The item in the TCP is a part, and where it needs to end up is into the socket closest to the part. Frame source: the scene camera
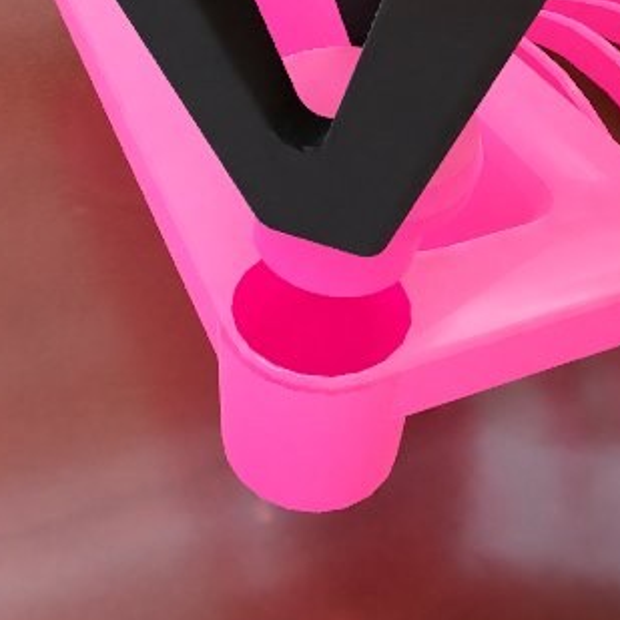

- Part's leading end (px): (333,233)
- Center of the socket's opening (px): (320,306)
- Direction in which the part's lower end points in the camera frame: [-0.03, 0.65, 0.76]
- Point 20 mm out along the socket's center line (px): (330,192)
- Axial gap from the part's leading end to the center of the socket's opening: 7.2 mm
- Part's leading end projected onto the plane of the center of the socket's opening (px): (329,271)
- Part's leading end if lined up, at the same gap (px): (323,269)
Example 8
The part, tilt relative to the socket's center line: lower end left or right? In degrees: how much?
Left, 5°
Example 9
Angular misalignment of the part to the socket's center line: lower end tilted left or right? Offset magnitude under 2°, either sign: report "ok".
Left
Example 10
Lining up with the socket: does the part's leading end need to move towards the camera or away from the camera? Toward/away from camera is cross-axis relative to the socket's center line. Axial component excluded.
Towards
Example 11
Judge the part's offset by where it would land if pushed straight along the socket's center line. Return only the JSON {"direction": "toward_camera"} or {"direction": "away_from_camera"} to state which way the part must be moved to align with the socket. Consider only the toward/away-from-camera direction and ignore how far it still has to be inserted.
{"direction": "toward_camera"}
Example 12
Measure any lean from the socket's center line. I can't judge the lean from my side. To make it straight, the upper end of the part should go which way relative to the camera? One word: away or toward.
away
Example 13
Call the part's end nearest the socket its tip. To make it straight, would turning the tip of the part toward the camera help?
Yes
